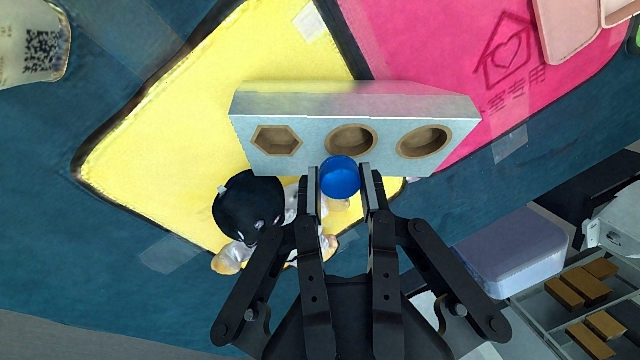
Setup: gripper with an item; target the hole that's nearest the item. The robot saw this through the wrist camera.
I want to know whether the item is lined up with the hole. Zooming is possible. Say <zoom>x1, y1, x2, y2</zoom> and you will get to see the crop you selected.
<zoom>280, 110, 410, 240</zoom>
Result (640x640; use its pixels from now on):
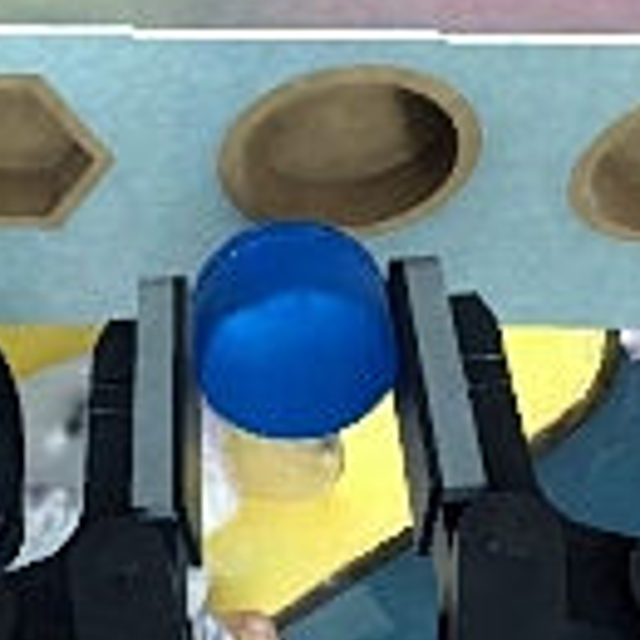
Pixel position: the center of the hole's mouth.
(348, 162)
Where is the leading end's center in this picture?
(288, 299)
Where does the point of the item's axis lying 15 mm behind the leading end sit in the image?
(294, 364)
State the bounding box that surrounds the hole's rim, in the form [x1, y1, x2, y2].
[238, 82, 459, 228]
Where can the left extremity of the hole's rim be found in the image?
(239, 175)
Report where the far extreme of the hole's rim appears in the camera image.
(351, 228)
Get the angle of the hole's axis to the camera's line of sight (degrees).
50°
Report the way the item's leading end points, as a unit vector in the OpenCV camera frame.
[0.02, -0.65, 0.76]
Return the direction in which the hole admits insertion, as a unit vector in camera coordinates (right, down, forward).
[-0.02, -0.86, 0.51]
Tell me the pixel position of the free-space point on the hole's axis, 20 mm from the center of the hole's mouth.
(361, 267)
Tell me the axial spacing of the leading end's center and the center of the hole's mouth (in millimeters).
19.8 mm
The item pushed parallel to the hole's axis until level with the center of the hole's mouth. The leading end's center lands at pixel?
(280, 198)
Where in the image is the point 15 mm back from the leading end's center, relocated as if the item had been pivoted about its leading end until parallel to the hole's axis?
(294, 385)
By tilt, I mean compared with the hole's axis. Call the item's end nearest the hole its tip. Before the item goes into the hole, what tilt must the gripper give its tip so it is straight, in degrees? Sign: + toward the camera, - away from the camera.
+19°
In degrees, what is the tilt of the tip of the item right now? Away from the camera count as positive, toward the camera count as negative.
+19°
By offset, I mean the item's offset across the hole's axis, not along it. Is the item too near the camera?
No
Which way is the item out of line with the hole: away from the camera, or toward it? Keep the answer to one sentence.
It is out of line away from the camera.
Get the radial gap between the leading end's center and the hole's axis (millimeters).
13.3 mm
